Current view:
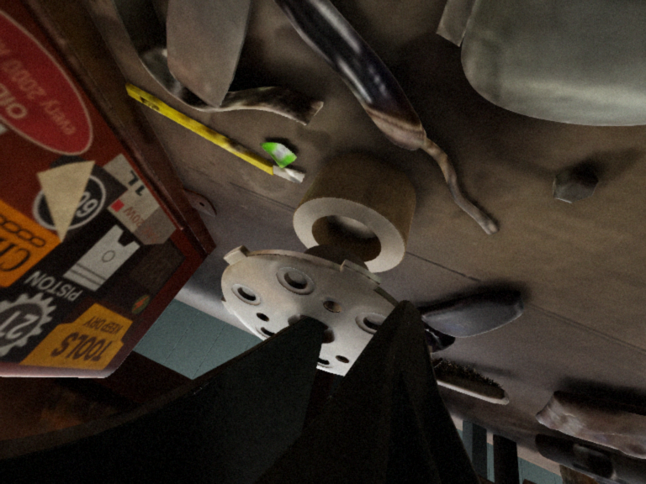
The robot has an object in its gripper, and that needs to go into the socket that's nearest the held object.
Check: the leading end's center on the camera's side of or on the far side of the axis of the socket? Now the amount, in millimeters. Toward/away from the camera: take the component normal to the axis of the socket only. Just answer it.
camera's side, 1 mm

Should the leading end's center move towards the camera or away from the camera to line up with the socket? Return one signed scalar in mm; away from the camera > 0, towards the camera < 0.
1

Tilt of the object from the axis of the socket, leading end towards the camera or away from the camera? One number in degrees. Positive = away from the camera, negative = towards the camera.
13

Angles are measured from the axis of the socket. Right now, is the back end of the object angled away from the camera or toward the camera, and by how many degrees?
Toward the camera, 13 degrees

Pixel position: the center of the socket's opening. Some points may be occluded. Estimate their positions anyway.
(344, 241)

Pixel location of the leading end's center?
(334, 271)

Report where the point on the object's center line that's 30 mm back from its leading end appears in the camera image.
(318, 309)

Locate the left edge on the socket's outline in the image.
(311, 227)

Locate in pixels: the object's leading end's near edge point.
(343, 247)

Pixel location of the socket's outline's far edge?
(338, 257)

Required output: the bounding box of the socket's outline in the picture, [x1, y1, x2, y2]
[311, 215, 381, 262]

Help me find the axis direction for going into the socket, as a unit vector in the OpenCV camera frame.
[0.36, -0.77, 0.53]

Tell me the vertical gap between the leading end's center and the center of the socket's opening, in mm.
26 mm

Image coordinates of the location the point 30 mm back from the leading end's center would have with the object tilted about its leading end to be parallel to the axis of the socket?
(317, 314)

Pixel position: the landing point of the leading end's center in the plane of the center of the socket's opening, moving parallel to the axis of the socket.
(346, 241)
